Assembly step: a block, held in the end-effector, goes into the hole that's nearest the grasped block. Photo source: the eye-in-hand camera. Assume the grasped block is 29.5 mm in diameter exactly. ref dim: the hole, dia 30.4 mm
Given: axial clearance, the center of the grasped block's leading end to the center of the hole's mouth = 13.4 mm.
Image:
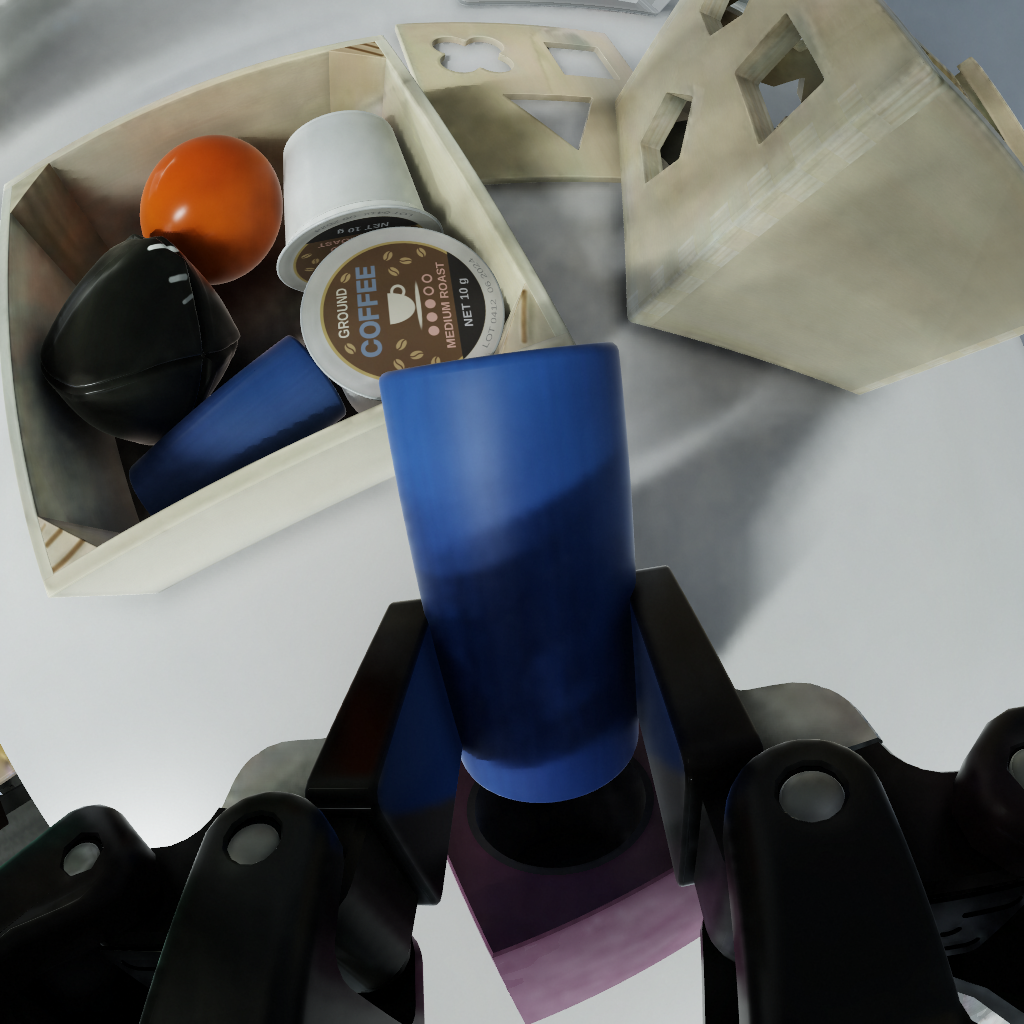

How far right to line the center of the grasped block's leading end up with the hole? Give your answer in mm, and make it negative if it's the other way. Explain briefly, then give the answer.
Leading end at (548, 738), hole at (559, 798)
Gap along the axis ≈ 13.4 mm
Pushed straight in, it lands at (555, 790)
Its miss has a component of 2.8 px left
Scale that way ≈ 5.6 px/mm
Offset = 2.8 / 5.6 = 0.5 mm
Final answer: 0.5

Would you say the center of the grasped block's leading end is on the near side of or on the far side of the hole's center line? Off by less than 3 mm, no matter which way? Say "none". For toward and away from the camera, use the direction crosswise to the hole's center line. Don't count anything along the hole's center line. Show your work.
Leading end at (548, 738), hole at (559, 798)
Gap along the axis ≈ 13.4 mm
Pushed straight in, it lands at (555, 790)
Its miss has a component of 8.8 px to the far side
Scale that way ≈ 4.05 px/mm
Offset = 8.8 / 4.05 = 2.2 mm
Final answer: none

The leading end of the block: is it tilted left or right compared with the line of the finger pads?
left
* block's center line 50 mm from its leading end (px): (508, 433)
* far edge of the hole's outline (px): (552, 742)
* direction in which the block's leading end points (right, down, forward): [0.13, 0.94, 0.30]
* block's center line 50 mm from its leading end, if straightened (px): (507, 433)
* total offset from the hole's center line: 2.2 mm
